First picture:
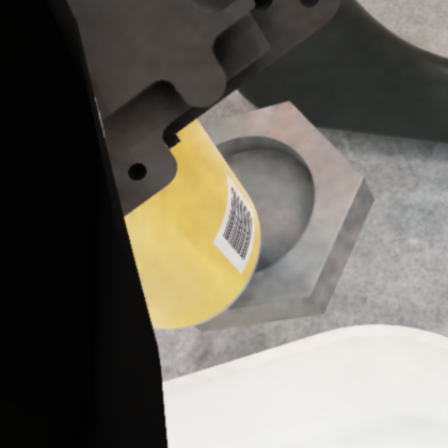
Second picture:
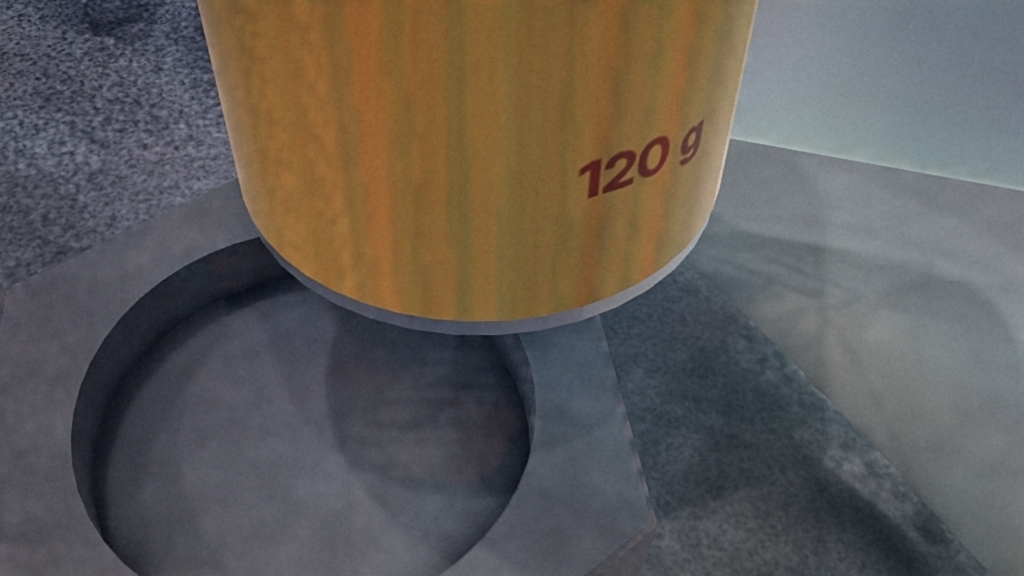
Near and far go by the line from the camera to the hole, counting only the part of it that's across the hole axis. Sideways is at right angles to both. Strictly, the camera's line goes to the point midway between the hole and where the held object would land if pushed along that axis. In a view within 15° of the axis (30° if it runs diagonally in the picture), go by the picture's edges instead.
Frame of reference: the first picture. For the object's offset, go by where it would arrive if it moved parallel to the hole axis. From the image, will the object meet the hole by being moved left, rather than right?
No

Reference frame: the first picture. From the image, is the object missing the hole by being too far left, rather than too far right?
Yes

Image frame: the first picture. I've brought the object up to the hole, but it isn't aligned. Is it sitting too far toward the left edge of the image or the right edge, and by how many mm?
The left edge, 28.9 mm

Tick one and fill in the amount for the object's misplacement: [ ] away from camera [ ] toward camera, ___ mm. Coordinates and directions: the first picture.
Toward camera, 14.7 mm

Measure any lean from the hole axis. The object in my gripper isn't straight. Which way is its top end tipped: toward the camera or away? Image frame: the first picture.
Toward the camera.

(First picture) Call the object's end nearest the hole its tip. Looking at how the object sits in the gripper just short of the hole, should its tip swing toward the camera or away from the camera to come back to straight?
Its tip should swing 6° toward the camera.
